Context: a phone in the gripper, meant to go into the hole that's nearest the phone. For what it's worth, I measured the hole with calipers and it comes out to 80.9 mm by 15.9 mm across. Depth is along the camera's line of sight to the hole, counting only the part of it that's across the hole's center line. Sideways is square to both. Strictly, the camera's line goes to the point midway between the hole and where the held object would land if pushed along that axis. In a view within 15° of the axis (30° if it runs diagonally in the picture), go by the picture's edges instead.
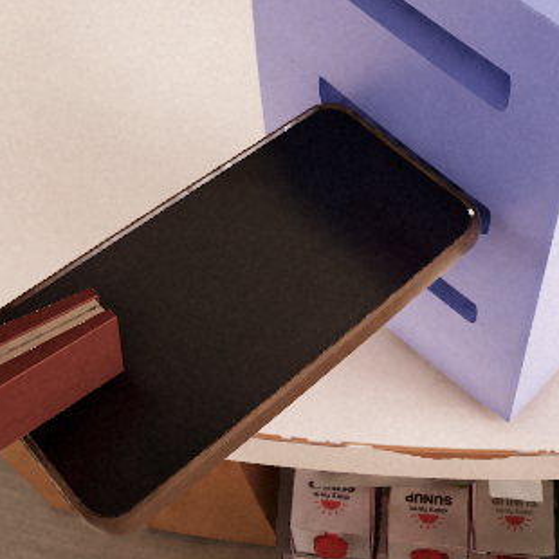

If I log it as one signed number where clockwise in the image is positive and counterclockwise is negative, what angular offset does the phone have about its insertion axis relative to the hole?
-2°
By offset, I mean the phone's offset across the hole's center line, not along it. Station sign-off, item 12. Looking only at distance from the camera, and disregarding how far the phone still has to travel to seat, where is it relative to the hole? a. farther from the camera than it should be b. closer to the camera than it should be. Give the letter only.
b
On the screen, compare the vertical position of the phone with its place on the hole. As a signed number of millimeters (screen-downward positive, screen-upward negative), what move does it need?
-3 mm
